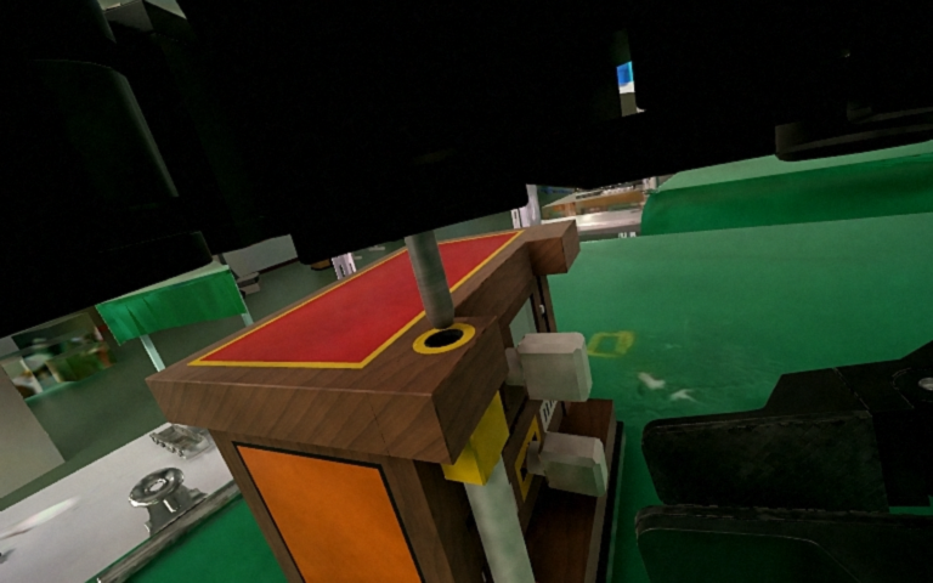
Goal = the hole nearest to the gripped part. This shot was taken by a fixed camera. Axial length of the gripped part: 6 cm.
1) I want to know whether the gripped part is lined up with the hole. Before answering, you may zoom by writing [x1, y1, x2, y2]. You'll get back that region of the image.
[350, 160, 550, 360]
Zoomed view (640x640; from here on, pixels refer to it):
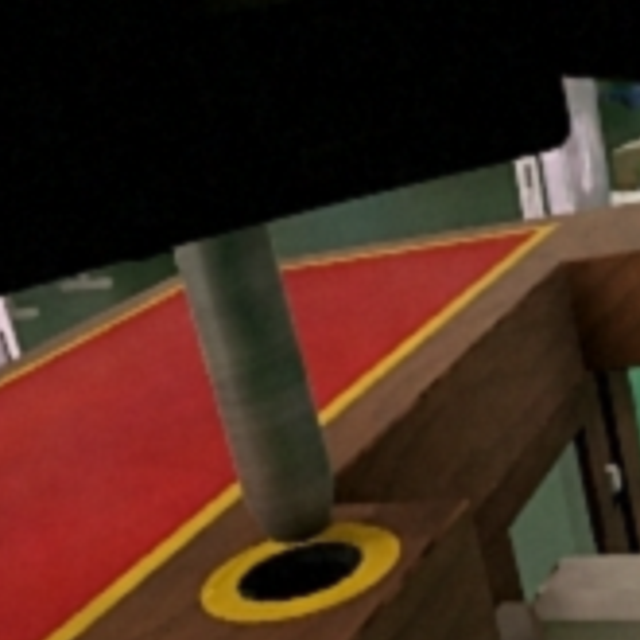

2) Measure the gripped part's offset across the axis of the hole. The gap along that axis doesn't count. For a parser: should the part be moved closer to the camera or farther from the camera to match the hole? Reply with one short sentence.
It should be moved closer to the camera.

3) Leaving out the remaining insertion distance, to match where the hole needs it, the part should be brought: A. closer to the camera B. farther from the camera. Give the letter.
A

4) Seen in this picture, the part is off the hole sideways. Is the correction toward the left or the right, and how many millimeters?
Toward the left, 0.7 mm

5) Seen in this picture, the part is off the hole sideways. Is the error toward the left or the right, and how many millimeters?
Toward the right, 0.7 mm

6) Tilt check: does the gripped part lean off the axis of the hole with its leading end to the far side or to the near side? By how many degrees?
near side, 1°

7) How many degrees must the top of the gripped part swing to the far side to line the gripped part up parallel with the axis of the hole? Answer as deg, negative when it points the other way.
-1
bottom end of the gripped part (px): (301, 533)
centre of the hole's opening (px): (300, 569)
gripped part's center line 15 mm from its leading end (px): (241, 313)
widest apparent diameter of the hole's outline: 115 px
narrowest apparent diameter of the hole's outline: 45 px
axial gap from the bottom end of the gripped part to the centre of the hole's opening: 1.1 mm
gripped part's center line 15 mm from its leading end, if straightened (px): (240, 314)
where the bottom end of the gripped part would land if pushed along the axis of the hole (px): (305, 548)
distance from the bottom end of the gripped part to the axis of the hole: 3.2 mm
